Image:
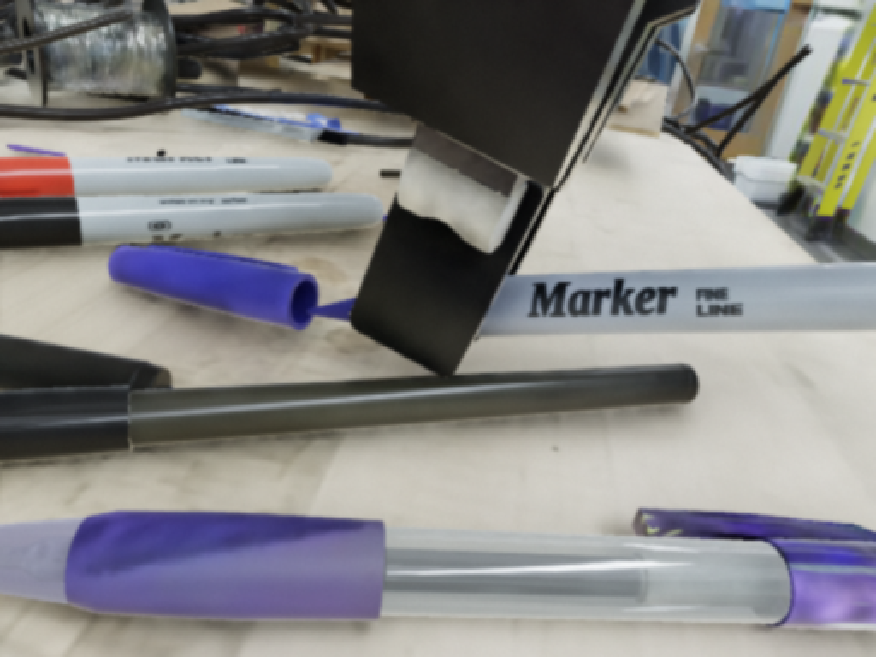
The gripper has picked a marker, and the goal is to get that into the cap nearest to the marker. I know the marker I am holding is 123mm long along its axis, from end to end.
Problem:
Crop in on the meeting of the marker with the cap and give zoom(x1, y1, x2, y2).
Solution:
zoom(220, 190, 400, 370)
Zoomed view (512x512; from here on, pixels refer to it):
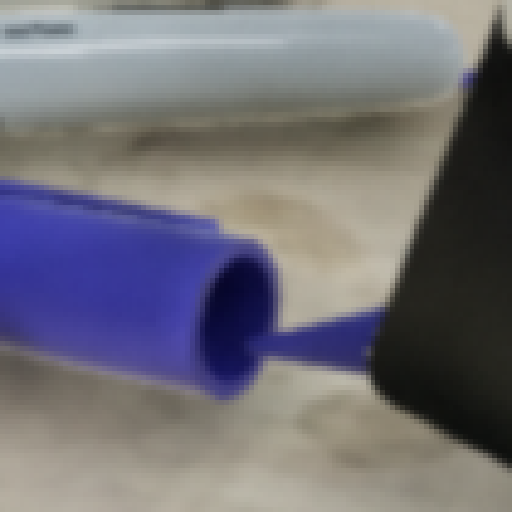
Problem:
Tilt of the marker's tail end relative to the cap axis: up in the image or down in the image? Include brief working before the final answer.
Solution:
Leading end at (247, 347)
10 mm back along its center line: (374, 343)
If it were straight, that would be at (372, 373)
The difference has a component of 29.5 px up in the image
At about 14.5 px/mm, that's 29.5 / 14.5 = 2.0 mm
Its tail end leans asin(2.0 / 10) = 12° that way, so its leading end points down in the image
Answer: up
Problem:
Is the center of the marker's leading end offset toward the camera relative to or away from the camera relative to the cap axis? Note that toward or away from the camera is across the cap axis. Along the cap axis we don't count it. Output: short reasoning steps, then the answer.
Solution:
Leading end at (247, 347), cap at (237, 319)
Gap along the axis ≈ 2.3 mm
Pushed straight in, it lands at (220, 341)
Its miss has a component of 11.9 px toward the camera
Scale that way ≈ 7.38 px/mm
Offset = 11.9 / 7.38 = 1.6 mm
Answer: toward
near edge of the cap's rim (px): (202, 312)
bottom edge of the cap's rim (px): (223, 383)
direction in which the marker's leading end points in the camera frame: [-0.94, 0.02, 0.33]
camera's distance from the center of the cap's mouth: 13.9 cm
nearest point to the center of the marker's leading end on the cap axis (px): (264, 325)
